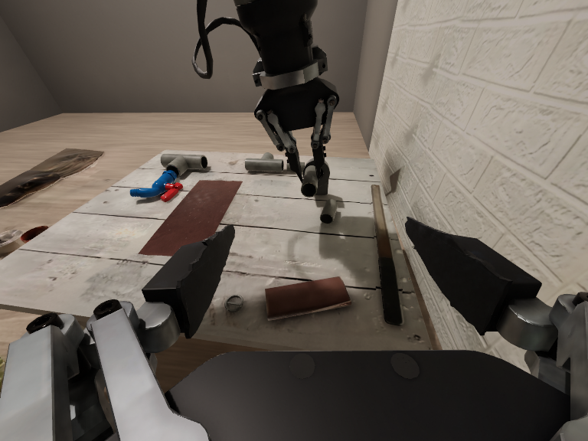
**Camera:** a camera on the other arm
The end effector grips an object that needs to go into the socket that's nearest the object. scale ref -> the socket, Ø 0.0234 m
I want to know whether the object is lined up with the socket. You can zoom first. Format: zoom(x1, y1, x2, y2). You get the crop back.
zoom(250, 120, 350, 220)
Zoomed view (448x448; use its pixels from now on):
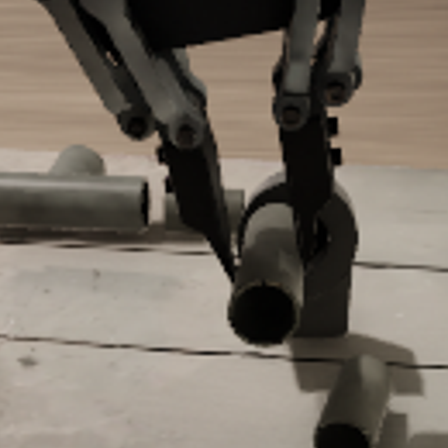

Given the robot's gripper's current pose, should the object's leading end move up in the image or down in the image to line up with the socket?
Down

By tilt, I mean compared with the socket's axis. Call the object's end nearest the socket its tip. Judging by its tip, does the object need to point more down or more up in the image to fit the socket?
down

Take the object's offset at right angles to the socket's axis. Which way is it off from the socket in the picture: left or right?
Left

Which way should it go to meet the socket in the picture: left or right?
Right

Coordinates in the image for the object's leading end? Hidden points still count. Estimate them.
(276, 232)

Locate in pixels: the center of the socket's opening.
(296, 241)

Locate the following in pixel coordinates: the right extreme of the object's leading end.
(306, 233)

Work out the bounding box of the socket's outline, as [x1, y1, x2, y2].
[264, 209, 328, 272]

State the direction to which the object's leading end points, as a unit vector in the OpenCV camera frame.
[0.12, -0.50, 0.86]

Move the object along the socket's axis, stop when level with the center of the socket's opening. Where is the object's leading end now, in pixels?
(277, 229)

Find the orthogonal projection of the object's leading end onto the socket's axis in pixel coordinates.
(296, 244)
